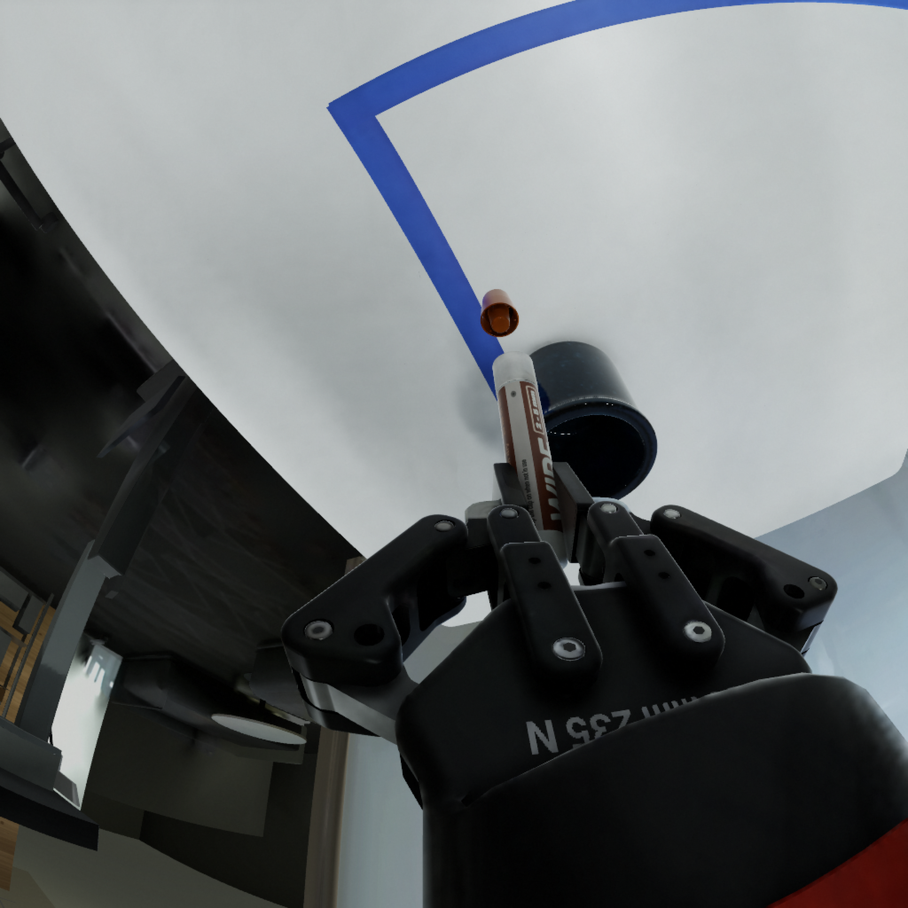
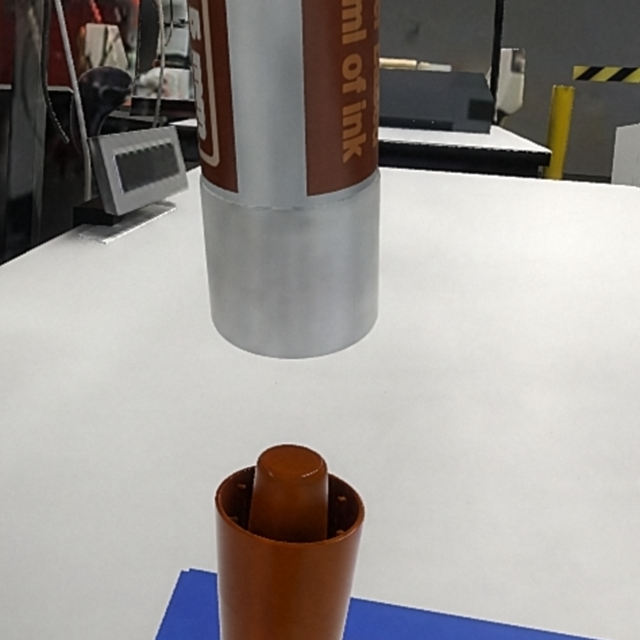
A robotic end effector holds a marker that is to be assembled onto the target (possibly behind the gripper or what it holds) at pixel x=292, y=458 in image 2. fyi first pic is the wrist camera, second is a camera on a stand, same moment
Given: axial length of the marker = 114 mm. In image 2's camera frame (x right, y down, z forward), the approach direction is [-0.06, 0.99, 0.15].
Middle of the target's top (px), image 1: (500, 325)
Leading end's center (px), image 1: (512, 365)
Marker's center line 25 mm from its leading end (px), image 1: (520, 409)
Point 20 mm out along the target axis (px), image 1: (504, 345)
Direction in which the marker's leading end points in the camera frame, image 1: [-0.05, -0.85, 0.53]
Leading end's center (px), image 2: (294, 310)
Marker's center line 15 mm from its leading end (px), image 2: (289, 182)
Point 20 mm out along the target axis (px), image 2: (303, 302)
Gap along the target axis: 21.9 mm
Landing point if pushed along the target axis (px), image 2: (281, 499)
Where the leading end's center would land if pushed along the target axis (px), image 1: (508, 341)

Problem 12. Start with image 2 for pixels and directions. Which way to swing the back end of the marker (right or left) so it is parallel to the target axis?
Right

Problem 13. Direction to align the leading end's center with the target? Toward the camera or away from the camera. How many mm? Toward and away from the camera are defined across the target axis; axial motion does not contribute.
9.5 mm away

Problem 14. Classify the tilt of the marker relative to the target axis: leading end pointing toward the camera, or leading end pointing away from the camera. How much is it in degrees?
15° away

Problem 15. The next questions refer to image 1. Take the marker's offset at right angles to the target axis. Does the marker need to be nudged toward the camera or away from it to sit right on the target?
Toward it

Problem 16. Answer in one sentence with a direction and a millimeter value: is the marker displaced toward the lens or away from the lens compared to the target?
It is displaced 9.3 mm away from the lens.
